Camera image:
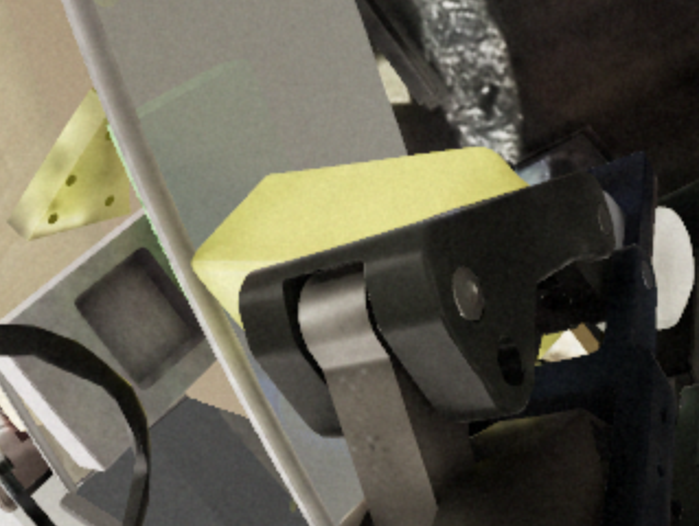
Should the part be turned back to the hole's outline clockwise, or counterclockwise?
clockwise

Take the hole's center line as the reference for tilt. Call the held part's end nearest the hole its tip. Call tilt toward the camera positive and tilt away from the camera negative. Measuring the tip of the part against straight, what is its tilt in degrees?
+2.5°

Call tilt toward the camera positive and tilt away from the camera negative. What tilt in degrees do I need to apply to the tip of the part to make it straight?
-2.5°

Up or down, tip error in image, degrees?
Up 9.8°

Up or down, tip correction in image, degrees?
Down 9.8°

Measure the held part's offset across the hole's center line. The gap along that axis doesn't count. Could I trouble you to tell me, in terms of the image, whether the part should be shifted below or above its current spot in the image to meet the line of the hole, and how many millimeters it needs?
Below, 5 mm

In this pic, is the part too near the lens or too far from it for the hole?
Too near
